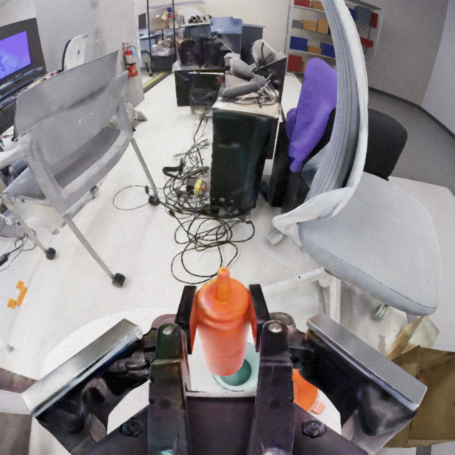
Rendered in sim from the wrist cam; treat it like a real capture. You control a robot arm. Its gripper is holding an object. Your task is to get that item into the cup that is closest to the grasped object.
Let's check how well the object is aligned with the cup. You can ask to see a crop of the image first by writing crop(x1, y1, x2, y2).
crop(170, 270, 340, 440)
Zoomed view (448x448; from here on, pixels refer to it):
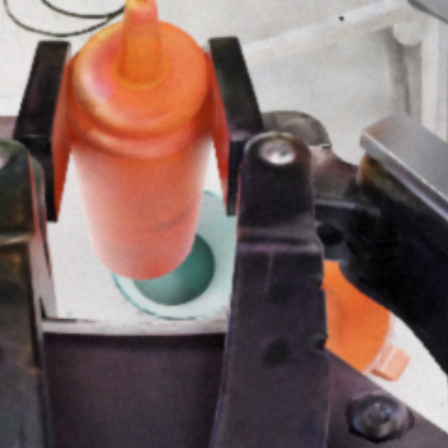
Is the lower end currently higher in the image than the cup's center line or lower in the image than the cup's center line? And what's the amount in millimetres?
higher, 6.7 mm
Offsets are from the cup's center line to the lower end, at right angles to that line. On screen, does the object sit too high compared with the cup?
Yes
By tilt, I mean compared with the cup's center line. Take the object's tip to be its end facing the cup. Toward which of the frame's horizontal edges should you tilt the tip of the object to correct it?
Toward the top edge
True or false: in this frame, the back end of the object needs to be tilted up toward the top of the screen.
False
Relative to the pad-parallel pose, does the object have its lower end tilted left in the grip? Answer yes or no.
yes
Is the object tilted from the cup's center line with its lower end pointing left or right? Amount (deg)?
left, 1 degree
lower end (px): [141, 231]
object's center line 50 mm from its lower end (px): [145, 174]
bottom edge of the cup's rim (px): [183, 319]
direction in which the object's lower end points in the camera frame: [-0.03, 0.77, 0.64]
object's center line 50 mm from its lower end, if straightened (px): [142, 205]
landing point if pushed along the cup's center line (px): [141, 233]
